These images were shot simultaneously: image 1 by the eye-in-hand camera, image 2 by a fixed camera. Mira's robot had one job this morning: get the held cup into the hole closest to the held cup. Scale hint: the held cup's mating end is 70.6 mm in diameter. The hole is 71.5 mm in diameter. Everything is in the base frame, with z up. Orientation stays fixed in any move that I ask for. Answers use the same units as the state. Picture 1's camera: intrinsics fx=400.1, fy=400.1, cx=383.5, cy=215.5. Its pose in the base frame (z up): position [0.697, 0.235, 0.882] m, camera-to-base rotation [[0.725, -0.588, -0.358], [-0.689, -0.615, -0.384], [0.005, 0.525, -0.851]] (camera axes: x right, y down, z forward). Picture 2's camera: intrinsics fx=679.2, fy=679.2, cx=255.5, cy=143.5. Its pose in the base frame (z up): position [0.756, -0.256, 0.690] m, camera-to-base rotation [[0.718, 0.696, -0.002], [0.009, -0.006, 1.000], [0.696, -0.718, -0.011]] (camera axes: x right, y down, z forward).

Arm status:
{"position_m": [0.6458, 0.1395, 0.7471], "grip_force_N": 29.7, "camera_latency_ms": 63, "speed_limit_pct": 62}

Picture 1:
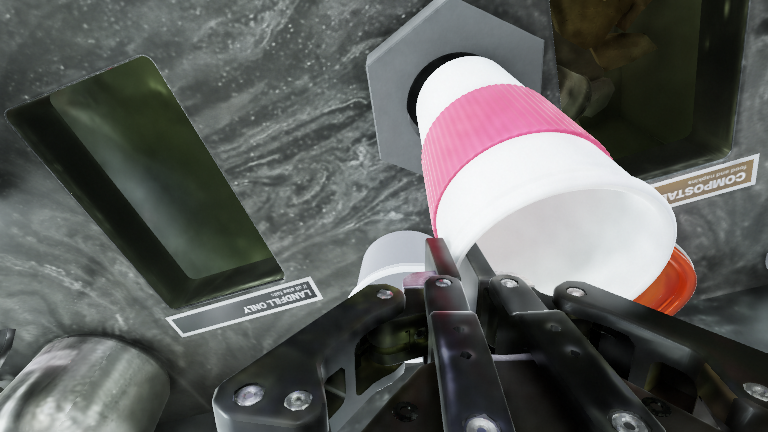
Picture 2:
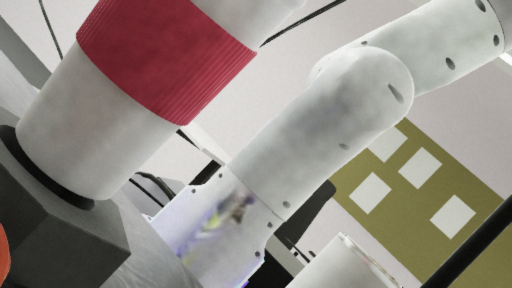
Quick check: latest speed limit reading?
62%
